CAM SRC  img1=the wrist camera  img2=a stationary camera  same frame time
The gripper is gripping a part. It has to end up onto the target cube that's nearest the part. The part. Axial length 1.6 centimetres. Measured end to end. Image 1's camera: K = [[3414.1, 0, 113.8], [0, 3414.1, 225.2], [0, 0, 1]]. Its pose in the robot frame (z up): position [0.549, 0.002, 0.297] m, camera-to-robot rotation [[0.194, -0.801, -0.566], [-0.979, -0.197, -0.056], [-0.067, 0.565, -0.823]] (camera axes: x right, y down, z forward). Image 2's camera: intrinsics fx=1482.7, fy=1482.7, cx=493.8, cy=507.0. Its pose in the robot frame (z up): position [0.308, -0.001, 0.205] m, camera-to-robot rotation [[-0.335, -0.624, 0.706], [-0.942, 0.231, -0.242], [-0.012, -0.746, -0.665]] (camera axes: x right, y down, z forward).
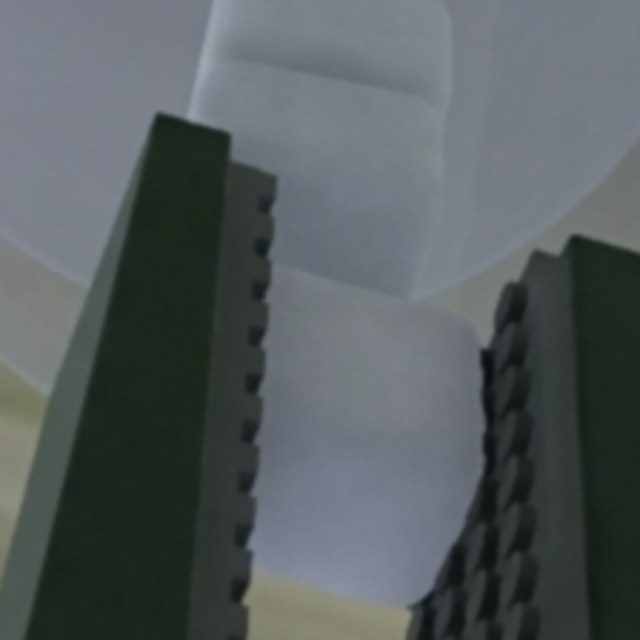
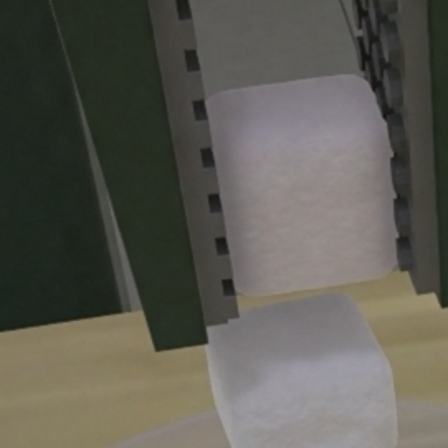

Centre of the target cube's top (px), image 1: (297, 276)
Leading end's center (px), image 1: (333, 350)
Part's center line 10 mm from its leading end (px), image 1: (329, 452)
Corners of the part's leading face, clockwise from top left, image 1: (241, 238), (487, 307), (420, 457), (182, 390)
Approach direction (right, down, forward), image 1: [0.07, -0.56, 0.82]
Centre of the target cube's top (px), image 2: (294, 335)
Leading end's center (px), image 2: (309, 262)
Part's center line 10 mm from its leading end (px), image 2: (298, 168)
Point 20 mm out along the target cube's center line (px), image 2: (271, 149)
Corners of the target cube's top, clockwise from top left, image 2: (203, 309), (347, 280), (390, 362), (235, 396)
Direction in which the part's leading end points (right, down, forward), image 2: [0.01, 0.74, 0.67]
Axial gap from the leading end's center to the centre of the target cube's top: 7.5 mm
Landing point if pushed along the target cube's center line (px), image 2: (316, 328)
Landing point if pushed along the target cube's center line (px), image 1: (334, 279)
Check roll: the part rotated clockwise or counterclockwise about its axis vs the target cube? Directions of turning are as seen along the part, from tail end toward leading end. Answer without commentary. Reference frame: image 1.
Clockwise
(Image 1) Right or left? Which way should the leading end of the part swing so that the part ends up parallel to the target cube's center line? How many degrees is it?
0°
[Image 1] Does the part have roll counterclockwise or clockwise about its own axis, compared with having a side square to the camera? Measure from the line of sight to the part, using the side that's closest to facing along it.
Clockwise
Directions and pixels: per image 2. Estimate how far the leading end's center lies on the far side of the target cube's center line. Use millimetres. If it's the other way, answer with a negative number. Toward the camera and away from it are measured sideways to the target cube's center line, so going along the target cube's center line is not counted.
0.8
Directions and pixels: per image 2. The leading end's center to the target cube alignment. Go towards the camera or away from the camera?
Towards
